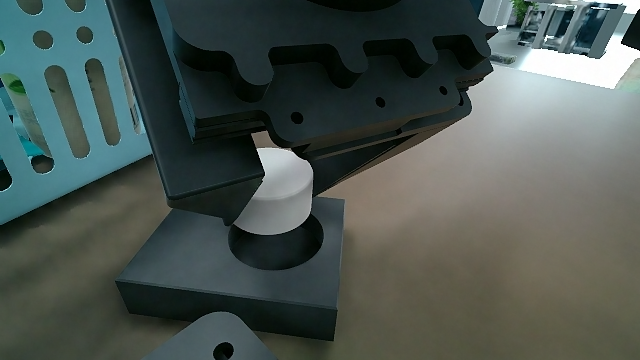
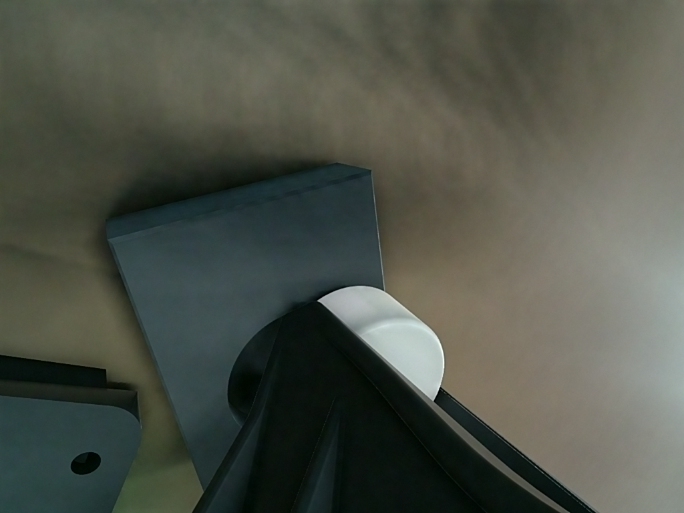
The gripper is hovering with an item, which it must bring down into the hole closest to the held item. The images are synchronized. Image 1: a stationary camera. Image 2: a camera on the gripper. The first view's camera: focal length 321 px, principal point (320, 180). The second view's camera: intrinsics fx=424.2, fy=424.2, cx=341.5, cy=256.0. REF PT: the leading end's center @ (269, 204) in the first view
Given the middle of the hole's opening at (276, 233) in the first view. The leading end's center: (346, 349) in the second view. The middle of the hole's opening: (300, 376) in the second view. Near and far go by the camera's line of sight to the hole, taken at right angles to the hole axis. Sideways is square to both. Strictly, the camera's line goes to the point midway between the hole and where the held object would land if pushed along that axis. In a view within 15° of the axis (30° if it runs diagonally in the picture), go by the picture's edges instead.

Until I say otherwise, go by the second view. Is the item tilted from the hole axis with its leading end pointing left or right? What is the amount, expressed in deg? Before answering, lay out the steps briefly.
Leading end at (346, 349)
10 mm back along its center line: (363, 369)
If it were straight, that would be at (364, 367)
The difference has a component of 2.6 px left
At about 3.84 px/mm, that's 2.6 / 3.84 = 0.7 mm
Its back end leans asin(0.7 / 10) = 4° that way, so its leading end points right
So: Right, 4°

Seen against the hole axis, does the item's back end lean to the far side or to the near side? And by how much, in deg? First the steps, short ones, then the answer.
If it were straight, the item would be seen about 42° from end-on
It's seen about 42° from end-on
Its back end leans 42 - 42 = 0°
So: 0°
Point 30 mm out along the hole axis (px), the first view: (274, 176)
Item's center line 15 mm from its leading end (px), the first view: (269, 178)
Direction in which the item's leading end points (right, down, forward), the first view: [-0.08, 0.80, 0.60]
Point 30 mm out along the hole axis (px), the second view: (353, 445)
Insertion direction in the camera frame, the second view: [-0.48, -0.28, 0.83]
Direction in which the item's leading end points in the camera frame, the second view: [-0.44, -0.34, 0.83]
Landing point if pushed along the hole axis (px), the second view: (337, 340)
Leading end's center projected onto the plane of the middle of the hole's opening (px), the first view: (269, 213)

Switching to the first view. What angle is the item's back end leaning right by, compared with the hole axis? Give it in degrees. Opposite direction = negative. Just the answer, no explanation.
1
